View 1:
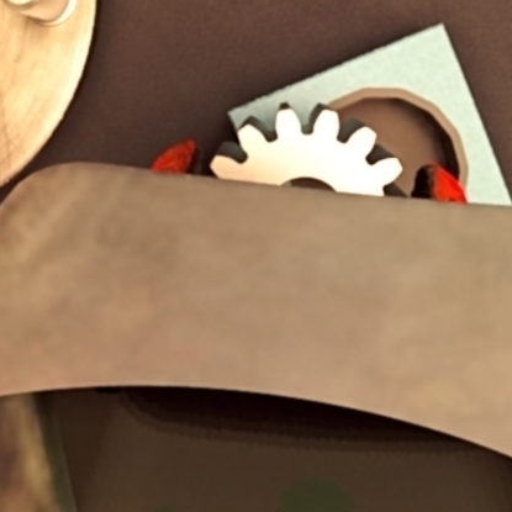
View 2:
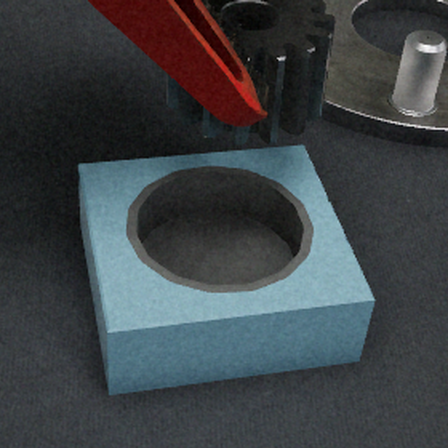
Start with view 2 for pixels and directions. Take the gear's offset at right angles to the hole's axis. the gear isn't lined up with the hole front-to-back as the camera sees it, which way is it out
back, away from the camera

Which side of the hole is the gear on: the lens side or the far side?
the far side

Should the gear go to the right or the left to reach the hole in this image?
The left

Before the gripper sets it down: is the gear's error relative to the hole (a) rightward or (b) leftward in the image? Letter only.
a

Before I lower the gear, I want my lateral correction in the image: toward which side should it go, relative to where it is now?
The left.
